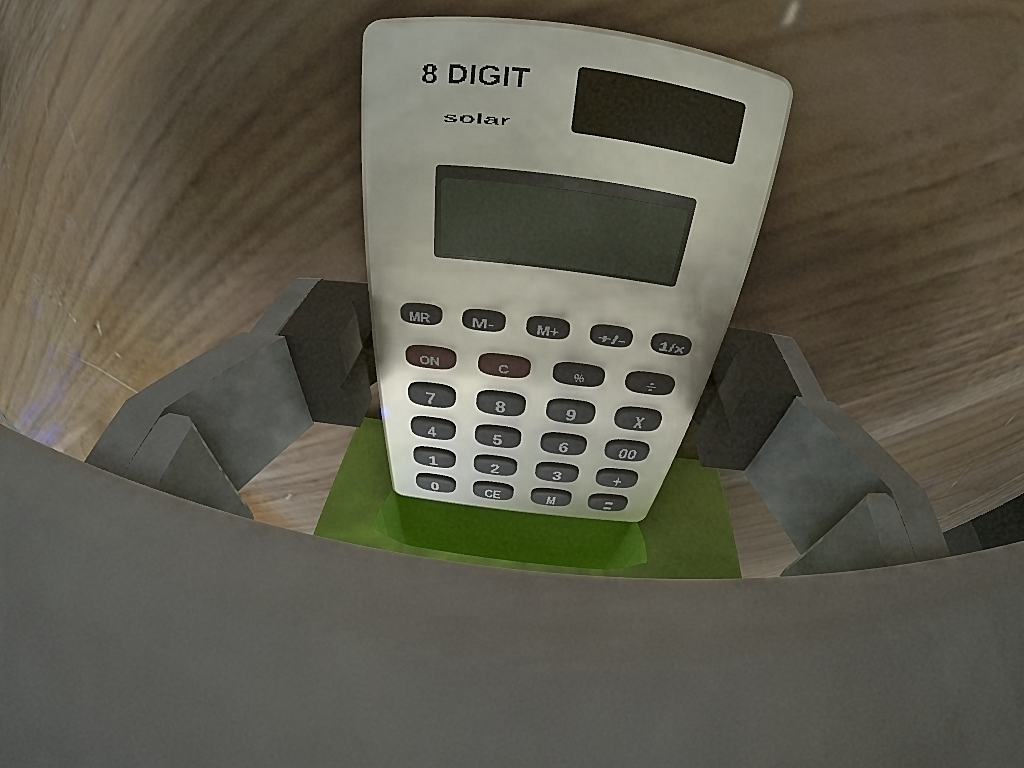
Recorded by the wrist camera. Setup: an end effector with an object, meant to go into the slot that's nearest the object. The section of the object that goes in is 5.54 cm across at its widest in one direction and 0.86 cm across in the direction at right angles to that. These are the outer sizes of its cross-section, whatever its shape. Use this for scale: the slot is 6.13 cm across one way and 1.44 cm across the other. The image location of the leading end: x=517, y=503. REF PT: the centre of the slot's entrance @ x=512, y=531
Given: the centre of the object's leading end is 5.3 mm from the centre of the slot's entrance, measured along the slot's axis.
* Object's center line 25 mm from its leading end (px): x=533, y=417
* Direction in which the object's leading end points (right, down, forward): [-0.11, 0.79, 0.60]
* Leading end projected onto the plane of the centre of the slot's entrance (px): x=514, y=515
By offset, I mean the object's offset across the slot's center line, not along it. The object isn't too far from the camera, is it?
Yes, it is.
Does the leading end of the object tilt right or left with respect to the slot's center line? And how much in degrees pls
0°
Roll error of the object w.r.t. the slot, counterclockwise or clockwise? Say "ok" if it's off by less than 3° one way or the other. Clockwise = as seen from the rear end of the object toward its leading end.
ok
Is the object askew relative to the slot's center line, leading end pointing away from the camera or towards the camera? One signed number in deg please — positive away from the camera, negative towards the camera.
-5
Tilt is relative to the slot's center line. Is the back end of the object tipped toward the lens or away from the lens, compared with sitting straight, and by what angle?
Away from the lens, 5°
